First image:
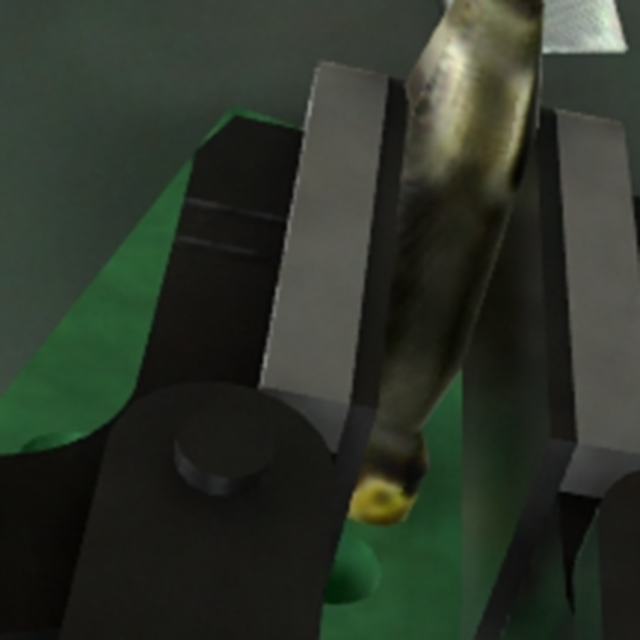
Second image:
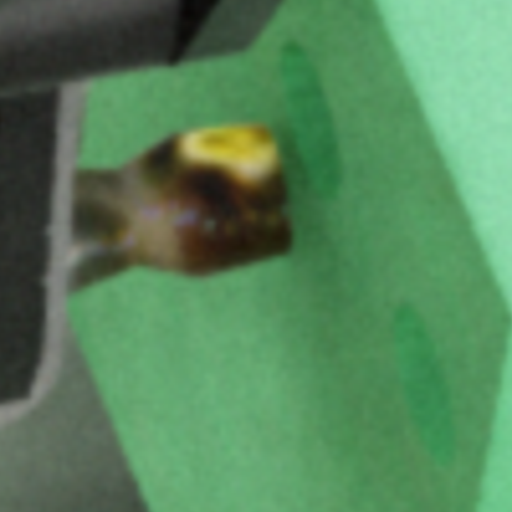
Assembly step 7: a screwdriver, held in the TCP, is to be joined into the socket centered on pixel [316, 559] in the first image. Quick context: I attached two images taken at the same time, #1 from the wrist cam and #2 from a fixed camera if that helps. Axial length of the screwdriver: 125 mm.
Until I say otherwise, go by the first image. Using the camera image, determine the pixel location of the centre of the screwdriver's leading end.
(359, 498)

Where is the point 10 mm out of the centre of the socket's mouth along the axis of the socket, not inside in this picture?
(339, 472)

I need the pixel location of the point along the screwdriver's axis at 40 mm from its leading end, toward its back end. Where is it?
(470, 113)

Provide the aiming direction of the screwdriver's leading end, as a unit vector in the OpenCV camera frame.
[-0.22, 0.74, 0.64]

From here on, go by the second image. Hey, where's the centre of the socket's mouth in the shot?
(311, 120)

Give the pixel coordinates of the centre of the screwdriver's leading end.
(285, 186)

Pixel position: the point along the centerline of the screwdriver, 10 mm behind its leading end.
(134, 215)

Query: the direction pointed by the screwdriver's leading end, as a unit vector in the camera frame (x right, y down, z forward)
[0.93, -0.17, 0.32]

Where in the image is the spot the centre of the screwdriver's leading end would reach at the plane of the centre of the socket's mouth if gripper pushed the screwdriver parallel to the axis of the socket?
(292, 184)

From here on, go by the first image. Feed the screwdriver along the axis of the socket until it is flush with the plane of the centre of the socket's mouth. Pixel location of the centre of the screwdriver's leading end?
(358, 502)

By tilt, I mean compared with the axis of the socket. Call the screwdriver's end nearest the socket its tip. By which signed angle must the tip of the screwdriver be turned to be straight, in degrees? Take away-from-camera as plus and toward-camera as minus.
-2°

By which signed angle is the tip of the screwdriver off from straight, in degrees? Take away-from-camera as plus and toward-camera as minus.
+2°

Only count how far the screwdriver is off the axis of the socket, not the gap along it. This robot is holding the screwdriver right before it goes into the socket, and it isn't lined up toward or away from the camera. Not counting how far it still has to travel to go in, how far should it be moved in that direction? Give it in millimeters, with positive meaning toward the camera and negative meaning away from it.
+7.8 mm

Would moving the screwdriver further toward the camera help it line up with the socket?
Yes
